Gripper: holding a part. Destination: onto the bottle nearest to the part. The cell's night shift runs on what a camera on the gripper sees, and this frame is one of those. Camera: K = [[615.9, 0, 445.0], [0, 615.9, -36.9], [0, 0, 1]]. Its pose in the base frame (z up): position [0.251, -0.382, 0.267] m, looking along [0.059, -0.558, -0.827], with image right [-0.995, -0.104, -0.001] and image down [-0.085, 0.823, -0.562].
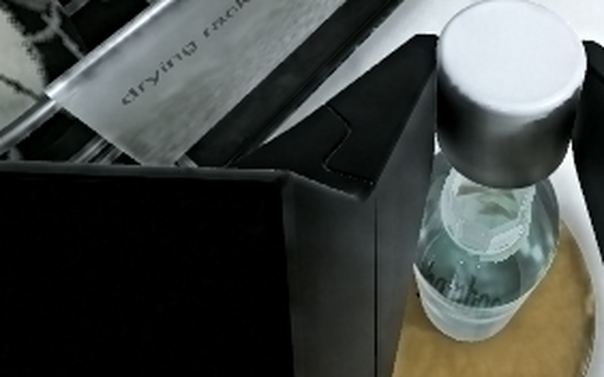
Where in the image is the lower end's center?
[502, 128]

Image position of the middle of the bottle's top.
[490, 187]

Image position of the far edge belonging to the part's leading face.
[514, 76]

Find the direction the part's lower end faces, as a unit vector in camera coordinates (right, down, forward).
[0.00, 0.75, 0.67]

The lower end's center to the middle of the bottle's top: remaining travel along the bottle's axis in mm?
Hard to tell from nearly end-on: probably 11 to 25 mm. A side view would settle it.

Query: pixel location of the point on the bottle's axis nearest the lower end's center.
[497, 155]

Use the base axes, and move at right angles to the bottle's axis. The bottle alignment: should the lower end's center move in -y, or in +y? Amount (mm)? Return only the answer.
+y, 4.8 mm

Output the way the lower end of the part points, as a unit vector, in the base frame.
[-0.02, 0.24, -0.97]

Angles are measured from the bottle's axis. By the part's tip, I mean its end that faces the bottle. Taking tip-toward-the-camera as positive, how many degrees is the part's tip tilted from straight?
14 degrees

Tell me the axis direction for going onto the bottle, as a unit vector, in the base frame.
[0.00, 0.00, -1.00]

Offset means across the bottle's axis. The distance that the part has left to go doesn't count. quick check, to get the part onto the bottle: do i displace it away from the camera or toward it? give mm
toward the camera, 4.8 mm

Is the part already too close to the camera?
No
